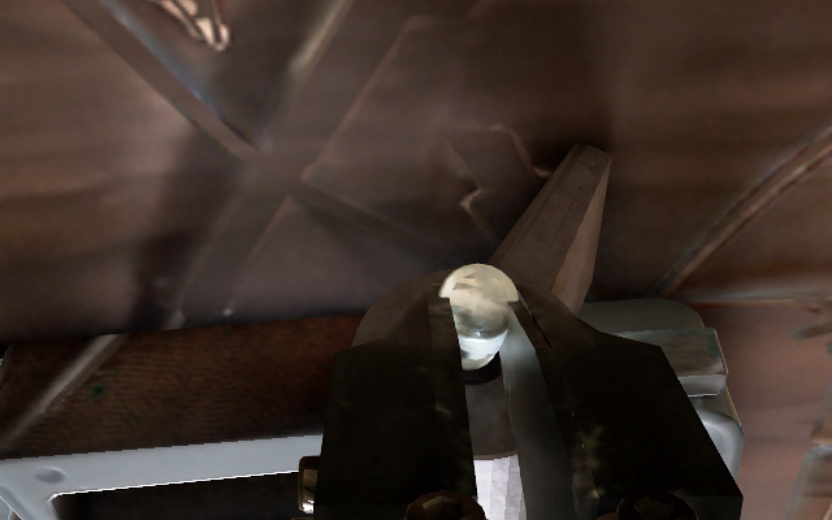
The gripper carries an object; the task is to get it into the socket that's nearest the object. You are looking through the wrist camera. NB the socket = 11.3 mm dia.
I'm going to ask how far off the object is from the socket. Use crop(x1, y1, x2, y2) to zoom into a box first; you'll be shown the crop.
crop(380, 150, 660, 430)
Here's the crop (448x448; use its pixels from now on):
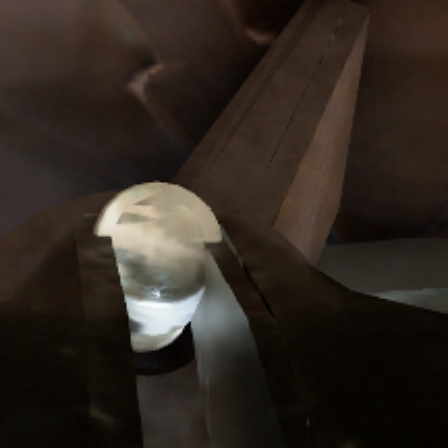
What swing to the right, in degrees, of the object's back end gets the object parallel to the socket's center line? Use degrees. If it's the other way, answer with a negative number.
-3
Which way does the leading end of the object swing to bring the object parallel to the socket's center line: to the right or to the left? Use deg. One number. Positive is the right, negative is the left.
3
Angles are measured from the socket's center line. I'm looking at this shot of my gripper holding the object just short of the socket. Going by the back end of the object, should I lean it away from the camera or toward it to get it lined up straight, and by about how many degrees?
Away from the camera, 28°
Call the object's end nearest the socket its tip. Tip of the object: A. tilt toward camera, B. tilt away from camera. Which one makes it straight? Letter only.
A
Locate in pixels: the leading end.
x=139, y=305
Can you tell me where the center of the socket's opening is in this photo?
x=145, y=326
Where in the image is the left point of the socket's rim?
x=83, y=323
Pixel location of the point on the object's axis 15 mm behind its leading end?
x=151, y=264
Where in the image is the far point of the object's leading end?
x=143, y=256
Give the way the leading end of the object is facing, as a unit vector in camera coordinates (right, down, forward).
[-0.01, 0.29, 0.96]
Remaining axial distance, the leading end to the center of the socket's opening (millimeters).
2.9 mm
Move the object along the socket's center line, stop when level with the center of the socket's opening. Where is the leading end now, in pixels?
x=139, y=325
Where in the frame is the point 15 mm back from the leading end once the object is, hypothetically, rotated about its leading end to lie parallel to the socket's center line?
x=143, y=188
